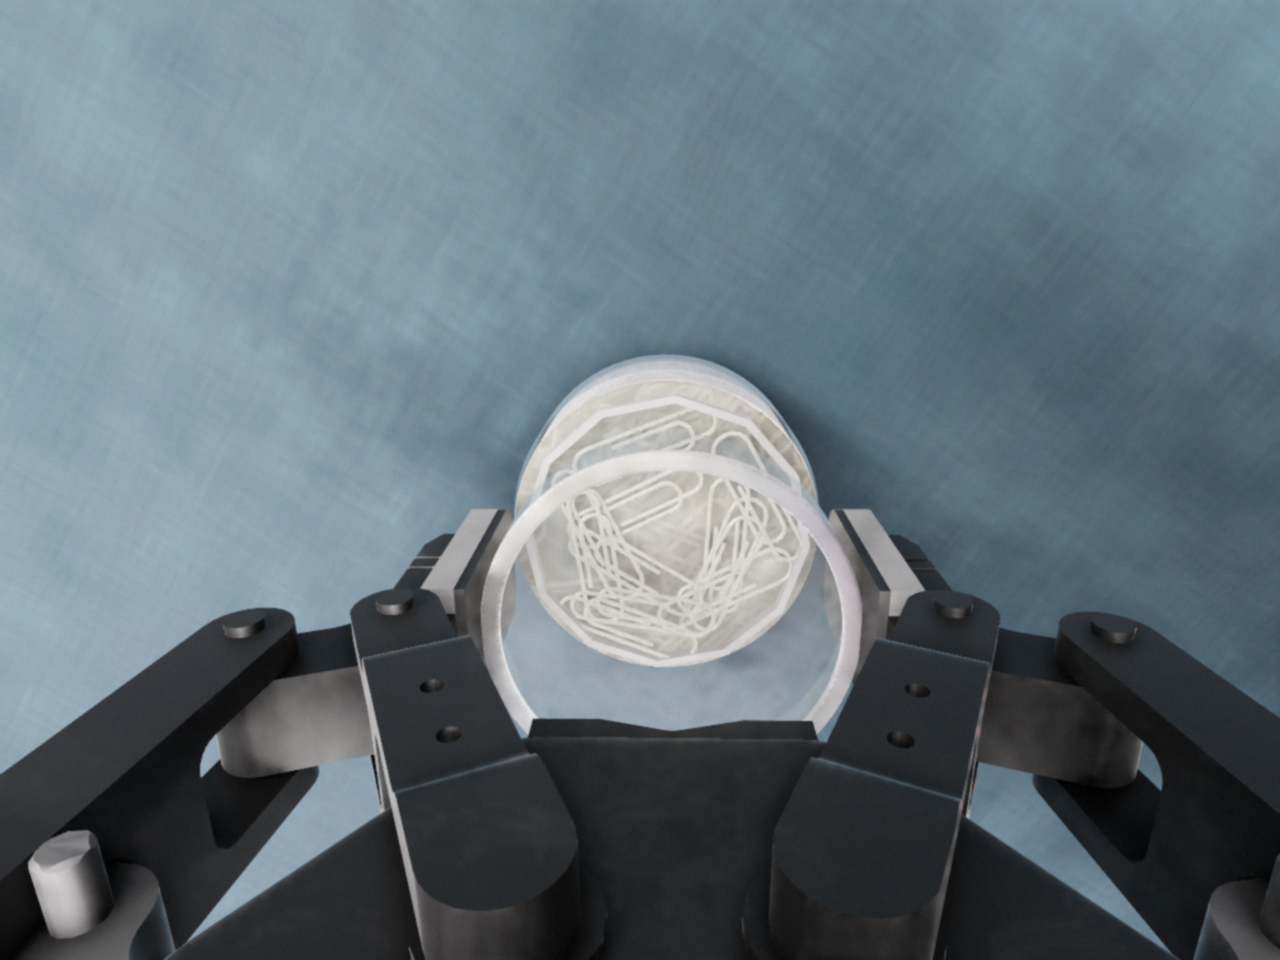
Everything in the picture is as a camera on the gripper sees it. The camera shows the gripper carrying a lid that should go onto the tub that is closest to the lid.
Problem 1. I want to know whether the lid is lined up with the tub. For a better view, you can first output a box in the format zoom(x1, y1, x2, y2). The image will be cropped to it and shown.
zoom(420, 220, 990, 790)
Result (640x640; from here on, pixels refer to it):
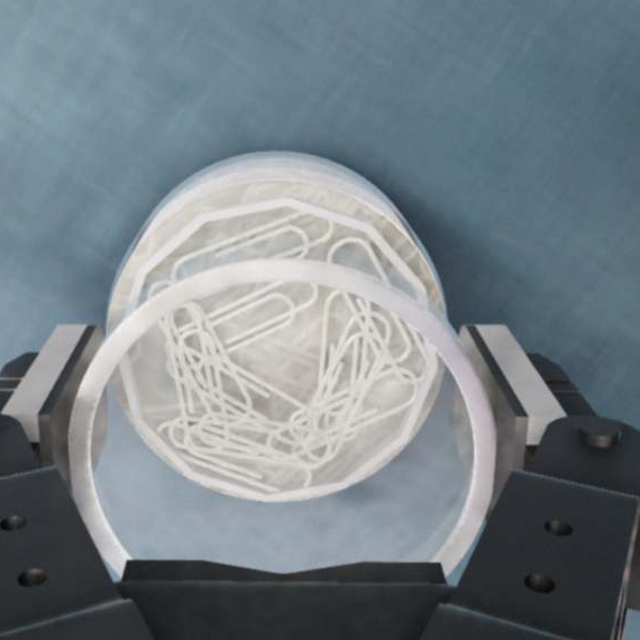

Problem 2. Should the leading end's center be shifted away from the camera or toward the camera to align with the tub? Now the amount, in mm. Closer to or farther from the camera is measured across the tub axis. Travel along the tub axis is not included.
toward, 6.2 mm

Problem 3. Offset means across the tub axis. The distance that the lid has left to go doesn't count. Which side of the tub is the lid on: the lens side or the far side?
the far side

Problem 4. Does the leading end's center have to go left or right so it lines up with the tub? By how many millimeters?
left, 0.4 mm

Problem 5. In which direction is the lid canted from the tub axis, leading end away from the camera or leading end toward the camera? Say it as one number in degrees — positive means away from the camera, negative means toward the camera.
-1.6

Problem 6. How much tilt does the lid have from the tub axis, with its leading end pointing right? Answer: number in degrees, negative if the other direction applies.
+0.4

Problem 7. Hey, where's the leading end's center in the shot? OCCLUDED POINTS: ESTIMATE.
(280, 428)

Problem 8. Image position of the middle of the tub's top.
(276, 357)

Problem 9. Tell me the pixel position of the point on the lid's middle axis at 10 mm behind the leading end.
(280, 459)

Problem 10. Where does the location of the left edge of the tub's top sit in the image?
(115, 360)

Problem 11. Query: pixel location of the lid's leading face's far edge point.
(284, 596)

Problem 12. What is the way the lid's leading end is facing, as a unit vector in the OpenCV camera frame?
[0.03, -0.31, 0.95]

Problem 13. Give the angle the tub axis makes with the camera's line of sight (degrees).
20.4°

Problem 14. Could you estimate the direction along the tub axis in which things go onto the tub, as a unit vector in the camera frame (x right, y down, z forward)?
[0.02, -0.28, 0.96]

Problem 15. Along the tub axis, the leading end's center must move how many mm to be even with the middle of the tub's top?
15.0 mm

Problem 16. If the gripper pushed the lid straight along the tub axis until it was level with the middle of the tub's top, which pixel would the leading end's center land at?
(279, 391)
